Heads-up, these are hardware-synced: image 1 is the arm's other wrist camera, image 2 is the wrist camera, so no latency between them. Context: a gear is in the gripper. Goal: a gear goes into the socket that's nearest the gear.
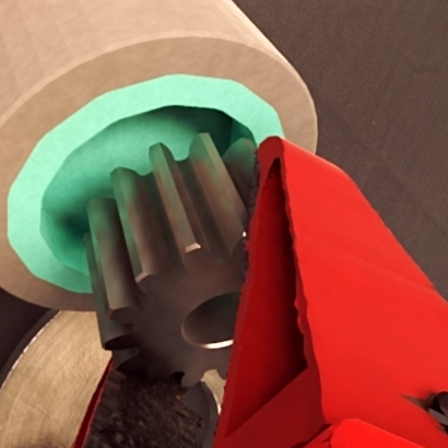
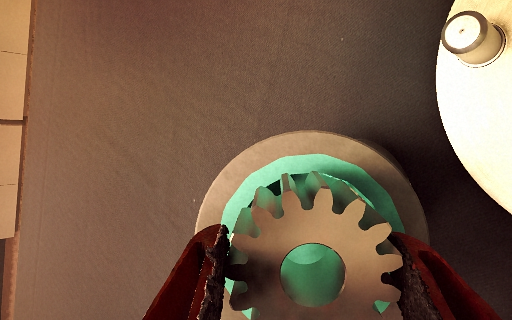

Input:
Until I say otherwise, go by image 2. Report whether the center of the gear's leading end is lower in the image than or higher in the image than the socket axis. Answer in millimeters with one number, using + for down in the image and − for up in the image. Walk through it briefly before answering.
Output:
Leading end at [304, 239], socket at [310, 247]
Gap along the axis ≈ 6.5 mm
Pushed straight in, it lands at [302, 235]
Its miss has a component of 12.0 px up in the image
Scale that way ≈ 3.14 px/mm
Offset = 12.0 / 3.14 = 3.8 mm
=> -3.8

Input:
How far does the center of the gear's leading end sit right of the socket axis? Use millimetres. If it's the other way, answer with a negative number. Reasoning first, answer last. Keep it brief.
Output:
Leading end at [304, 239], socket at [310, 247]
Gap along the axis ≈ 6.5 mm
Pushed straight in, it lands at [302, 235]
Its miss has a component of 7.2 px left
Scale that way ≈ 3.15 px/mm
Offset = 7.2 / 3.15 = 2.3 mm
=> -2.3

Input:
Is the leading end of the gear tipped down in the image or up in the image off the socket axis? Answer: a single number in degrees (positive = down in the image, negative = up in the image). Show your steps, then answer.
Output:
Leading end at [304, 239]
20 mm back along its center line: [310, 266]
If it were straight, that would be at [310, 255]
The difference has a component of 10.9 px down in the image
At about 4.06 px/mm, that's 10.9 / 4.06 = 2.7 mm
Its rear end leans asin(2.7 / 20) = 8° that way, so its leading end points up in the image
=> -8
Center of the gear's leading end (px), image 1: [188, 219]
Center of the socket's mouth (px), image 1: [157, 203]
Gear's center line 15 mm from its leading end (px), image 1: [209, 275]
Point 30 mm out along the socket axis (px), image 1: [214, 321]
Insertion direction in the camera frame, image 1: [-0.36, -0.71, 0.61]
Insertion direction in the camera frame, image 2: [0.06, 0.02, 1.00]
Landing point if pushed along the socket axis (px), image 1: [177, 197]

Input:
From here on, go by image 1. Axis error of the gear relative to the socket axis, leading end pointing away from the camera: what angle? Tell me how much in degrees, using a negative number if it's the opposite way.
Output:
6

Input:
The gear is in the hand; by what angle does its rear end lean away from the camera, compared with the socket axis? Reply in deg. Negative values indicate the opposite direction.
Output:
-6
